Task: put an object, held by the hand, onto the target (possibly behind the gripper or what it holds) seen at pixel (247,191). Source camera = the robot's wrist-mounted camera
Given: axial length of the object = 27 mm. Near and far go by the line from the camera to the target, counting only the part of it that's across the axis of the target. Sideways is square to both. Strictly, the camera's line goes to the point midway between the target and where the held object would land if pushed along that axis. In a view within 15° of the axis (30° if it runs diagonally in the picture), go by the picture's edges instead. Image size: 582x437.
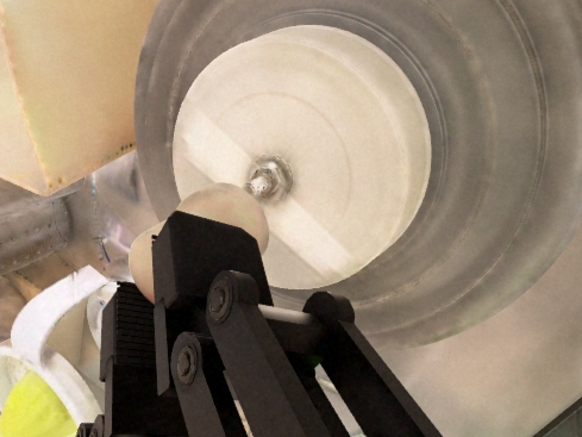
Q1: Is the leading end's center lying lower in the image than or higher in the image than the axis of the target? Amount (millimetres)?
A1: 5.3 mm lower

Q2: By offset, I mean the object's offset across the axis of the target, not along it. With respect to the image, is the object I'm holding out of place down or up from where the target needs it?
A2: down

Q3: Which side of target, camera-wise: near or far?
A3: Near.

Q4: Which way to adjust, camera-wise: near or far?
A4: Far.

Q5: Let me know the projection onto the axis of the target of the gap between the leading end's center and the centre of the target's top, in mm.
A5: 29.2

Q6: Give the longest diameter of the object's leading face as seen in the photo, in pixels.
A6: 91

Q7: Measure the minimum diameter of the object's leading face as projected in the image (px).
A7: 72

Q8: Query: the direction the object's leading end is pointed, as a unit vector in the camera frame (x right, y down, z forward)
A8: [0.50, -0.41, 0.76]

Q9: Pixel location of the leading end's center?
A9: [228, 226]

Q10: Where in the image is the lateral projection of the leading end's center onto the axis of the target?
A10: [191, 223]

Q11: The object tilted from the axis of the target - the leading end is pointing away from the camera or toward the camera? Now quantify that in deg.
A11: 1° away

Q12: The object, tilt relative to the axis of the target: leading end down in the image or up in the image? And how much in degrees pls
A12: 2° up

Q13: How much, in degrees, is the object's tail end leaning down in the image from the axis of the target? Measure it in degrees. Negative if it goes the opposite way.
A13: 2

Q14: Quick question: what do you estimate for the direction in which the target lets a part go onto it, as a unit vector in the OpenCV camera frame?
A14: [0.53, -0.39, 0.76]
